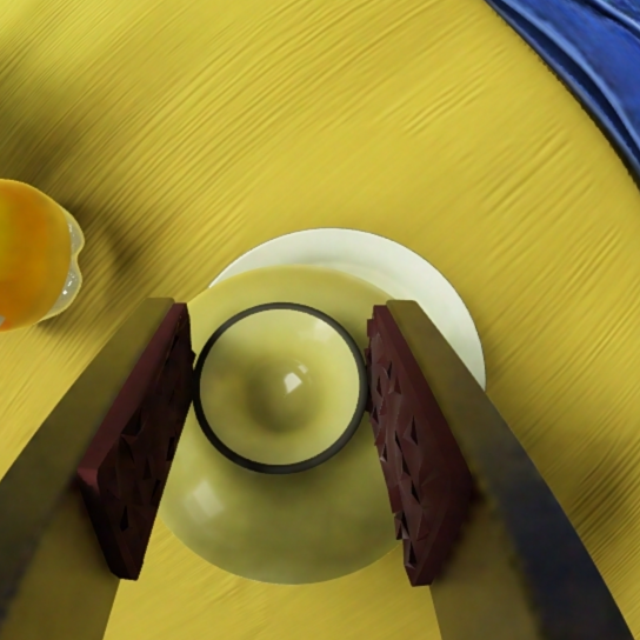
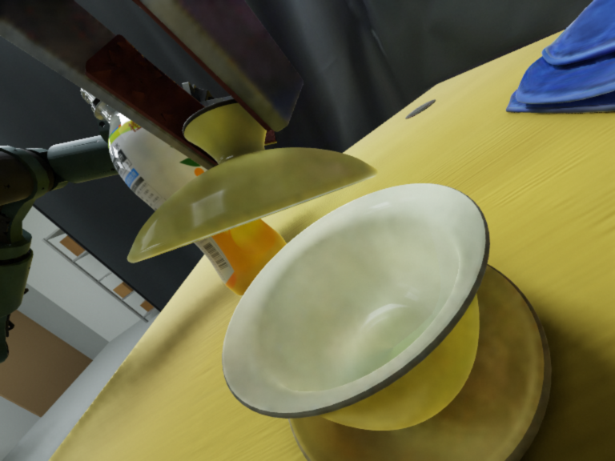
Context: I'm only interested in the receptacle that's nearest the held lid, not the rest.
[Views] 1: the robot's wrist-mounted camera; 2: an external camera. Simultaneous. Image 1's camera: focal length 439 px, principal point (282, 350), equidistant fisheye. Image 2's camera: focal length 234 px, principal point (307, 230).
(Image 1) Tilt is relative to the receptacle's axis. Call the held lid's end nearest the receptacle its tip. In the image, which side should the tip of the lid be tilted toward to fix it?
Right
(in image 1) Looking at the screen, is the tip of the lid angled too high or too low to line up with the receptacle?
Too low
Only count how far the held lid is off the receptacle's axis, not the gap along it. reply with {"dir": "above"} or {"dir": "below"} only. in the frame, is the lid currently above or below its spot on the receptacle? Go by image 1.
{"dir": "below"}
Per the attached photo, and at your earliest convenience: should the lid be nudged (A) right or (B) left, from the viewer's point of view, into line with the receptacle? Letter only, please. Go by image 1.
A
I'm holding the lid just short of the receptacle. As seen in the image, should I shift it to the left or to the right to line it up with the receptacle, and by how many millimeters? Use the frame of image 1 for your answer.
To the right, 8 mm
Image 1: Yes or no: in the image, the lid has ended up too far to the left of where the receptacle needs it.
Yes
